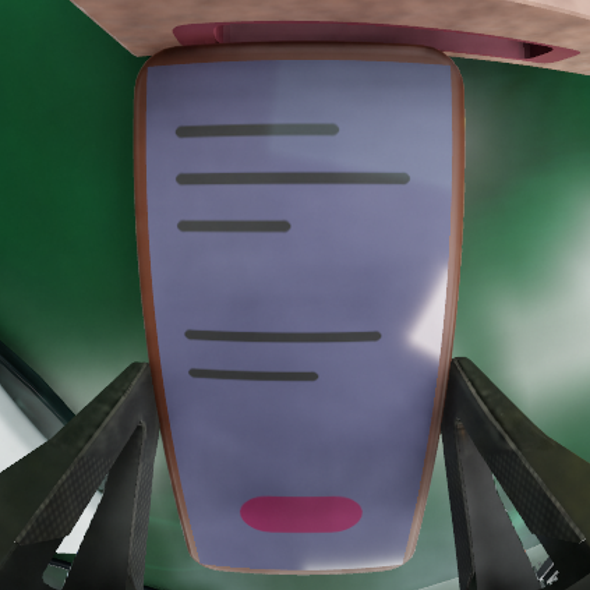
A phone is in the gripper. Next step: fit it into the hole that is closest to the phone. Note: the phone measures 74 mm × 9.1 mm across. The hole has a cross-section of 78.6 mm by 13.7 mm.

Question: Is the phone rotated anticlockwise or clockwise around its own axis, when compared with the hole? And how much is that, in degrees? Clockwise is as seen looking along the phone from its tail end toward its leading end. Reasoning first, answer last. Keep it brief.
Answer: Across its leading end, its midline runs from (159, 50) to (439, 48)
Matched to the hole, that would run from (155, 46) to (434, 51)
So it's rolled about 6° anticlockwise
Final answer: Anticlockwise, 6°
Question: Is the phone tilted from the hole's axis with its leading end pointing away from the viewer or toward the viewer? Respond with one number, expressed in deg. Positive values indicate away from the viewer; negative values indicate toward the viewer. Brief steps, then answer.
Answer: If it were straight, the phone would be seen about 73° from end-on
It's seen about 74° from end-on
Its tail end leans 74 - 73 = 1° away from the viewer, so its leading end points toward the viewer
Final answer: -1
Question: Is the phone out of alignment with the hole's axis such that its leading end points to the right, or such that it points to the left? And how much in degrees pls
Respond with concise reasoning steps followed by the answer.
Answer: Leading end at (298, 43)
50 mm back along its center line: (299, 267)
If it were straight, that would be at (303, 267)
The difference has a component of 4.7 px to the left
At about 4.44 px/mm, that's 4.7 / 4.44 = 1.1 mm
Its tail end leans asin(1.1 / 50) = 1° that way, so its leading end points to the right
Final answer: Right, 1°
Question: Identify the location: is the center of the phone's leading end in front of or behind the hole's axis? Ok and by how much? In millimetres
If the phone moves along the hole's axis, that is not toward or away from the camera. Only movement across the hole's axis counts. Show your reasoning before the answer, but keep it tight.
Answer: Leading end at (298, 43), hole at (398, 37)
Gap along the axis ≈ 0.6 mm
Pushed straight in, it lands at (298, 40)
Its miss has a component of 0.8 px away from the viewer
Scale that way ≈ 1.32 px/mm
Offset = 0.8 / 1.32 = 0.6 mm
Final answer: Behind, 0.6 mm
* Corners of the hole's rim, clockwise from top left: (210, 25), (559, 48), (527, 59), (217, 44)
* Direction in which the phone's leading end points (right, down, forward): [0.00, -0.99, -0.11]
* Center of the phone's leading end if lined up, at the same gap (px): (398, 40)
